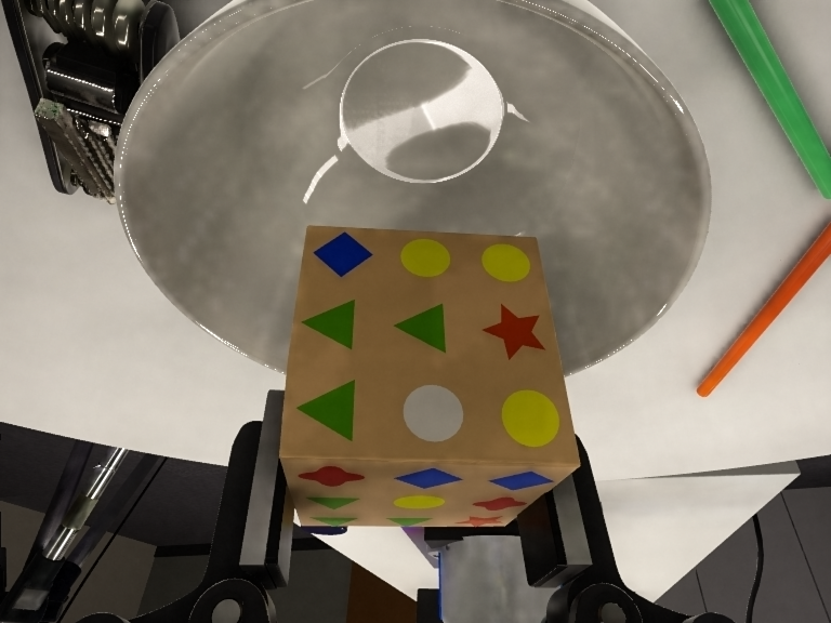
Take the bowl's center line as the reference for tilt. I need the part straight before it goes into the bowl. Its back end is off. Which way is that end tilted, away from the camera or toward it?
Away from the camera.
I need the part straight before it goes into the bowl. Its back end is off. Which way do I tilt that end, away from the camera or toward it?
Toward the camera.
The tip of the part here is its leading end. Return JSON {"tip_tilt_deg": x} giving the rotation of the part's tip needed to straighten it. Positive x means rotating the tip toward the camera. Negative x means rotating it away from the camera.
{"tip_tilt_deg": -2}
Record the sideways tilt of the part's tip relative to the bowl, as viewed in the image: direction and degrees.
Left, 4°
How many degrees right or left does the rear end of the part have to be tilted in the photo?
4° left.
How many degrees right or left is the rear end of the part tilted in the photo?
4° right.
